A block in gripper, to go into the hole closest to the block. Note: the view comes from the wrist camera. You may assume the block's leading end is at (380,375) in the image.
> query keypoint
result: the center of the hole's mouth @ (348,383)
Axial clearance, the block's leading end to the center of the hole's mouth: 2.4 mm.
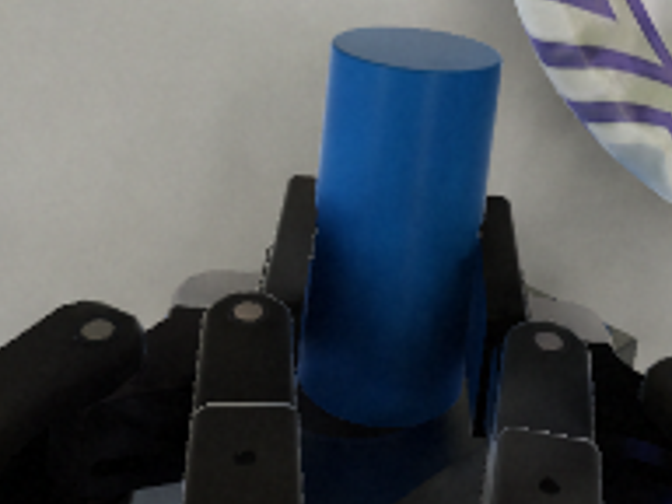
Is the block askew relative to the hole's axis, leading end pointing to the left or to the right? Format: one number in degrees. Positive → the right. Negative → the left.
1
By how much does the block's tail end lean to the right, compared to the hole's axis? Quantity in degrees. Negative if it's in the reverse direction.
-1
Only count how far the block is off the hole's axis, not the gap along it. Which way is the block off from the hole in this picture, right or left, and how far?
Right, 5.6 mm
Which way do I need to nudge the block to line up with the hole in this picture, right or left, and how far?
Left, 5.6 mm
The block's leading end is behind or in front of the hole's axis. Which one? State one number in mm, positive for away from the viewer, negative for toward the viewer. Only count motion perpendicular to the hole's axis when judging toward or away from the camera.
-0.4
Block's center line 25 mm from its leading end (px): (395,242)
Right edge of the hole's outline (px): (432,392)
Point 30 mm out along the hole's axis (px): (367,223)
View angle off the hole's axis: 58 degrees
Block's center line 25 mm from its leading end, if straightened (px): (397,242)
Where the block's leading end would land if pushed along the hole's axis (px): (379,388)
